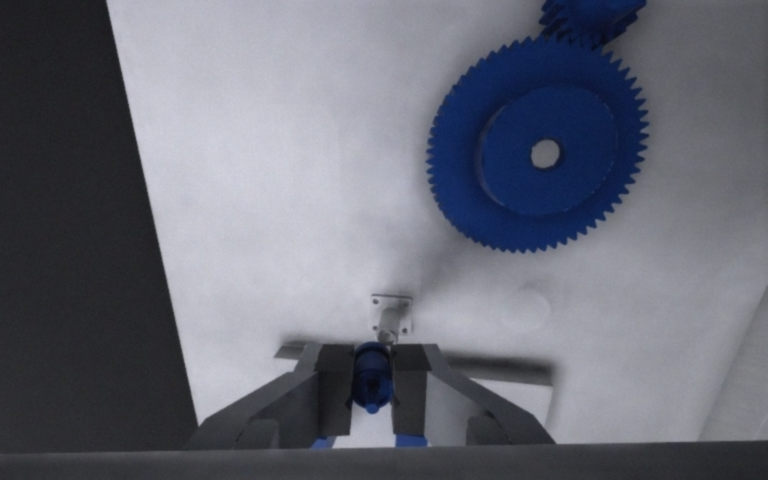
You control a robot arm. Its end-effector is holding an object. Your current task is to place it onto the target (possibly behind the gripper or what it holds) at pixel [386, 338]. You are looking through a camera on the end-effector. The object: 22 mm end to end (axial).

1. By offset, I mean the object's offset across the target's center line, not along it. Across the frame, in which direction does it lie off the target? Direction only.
left
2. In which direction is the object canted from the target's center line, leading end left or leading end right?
Left
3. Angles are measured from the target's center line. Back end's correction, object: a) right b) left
b
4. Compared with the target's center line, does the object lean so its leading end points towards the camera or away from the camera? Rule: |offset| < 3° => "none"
Away
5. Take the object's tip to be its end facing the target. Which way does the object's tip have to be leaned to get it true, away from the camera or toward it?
Toward
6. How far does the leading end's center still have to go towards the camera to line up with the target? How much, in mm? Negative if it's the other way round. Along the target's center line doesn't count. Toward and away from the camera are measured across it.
3.2
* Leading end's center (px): [371, 360]
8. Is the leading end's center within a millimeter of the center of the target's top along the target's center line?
No
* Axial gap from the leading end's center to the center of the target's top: 8.5 mm
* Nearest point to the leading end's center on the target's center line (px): [383, 354]
